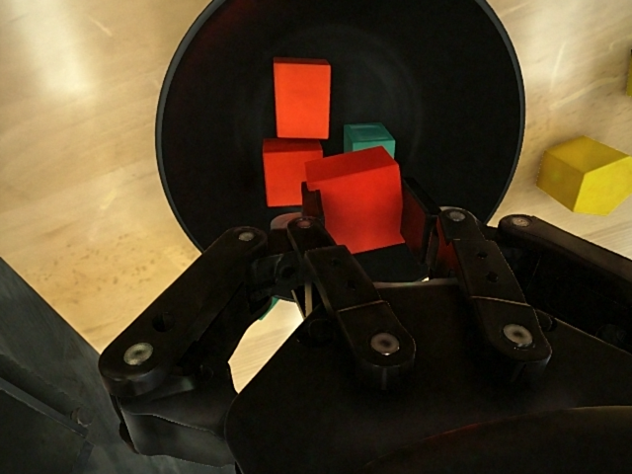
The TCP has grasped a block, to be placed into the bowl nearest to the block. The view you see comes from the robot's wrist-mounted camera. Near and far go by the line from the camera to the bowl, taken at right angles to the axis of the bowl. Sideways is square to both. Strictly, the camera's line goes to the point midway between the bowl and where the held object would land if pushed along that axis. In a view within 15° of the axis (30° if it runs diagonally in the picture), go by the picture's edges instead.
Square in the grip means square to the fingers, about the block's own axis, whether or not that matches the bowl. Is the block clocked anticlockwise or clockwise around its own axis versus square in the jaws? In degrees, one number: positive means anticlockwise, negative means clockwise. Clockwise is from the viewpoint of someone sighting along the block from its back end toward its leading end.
+12
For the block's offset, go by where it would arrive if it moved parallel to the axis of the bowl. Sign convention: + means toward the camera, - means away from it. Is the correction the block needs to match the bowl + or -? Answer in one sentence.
The correction is +.
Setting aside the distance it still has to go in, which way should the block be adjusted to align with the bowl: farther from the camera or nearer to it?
Nearer
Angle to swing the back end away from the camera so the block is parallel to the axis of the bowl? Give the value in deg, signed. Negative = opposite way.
+4
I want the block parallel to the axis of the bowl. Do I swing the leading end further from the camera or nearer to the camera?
Nearer
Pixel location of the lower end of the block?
(349, 189)
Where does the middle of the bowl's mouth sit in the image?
(345, 171)
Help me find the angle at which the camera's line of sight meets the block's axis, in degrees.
24°
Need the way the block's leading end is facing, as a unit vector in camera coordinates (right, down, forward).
[-0.07, -0.49, 0.87]
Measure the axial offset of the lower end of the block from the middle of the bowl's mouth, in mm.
1.3 mm
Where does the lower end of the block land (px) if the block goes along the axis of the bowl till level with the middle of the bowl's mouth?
(349, 188)
